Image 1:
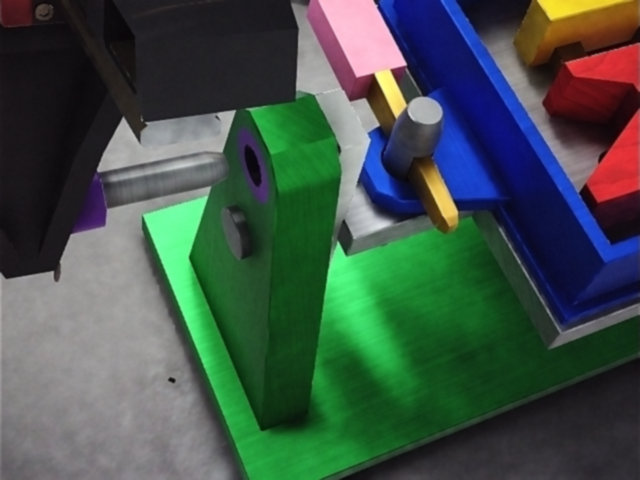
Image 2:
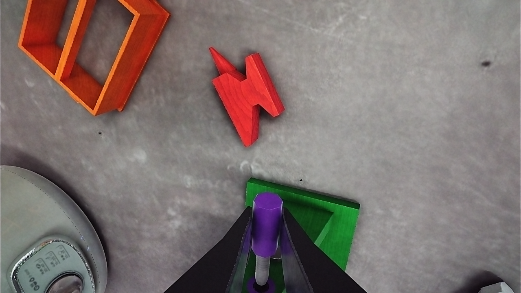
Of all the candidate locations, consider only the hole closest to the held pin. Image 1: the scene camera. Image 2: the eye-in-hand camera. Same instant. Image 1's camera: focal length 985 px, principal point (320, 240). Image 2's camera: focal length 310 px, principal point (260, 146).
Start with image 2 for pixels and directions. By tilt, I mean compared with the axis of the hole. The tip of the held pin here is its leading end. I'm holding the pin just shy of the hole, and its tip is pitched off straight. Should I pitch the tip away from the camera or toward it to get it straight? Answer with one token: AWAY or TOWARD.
TOWARD

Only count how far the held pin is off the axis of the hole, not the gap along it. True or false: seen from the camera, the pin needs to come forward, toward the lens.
False

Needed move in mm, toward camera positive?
-2.8 mm

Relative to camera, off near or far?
Near
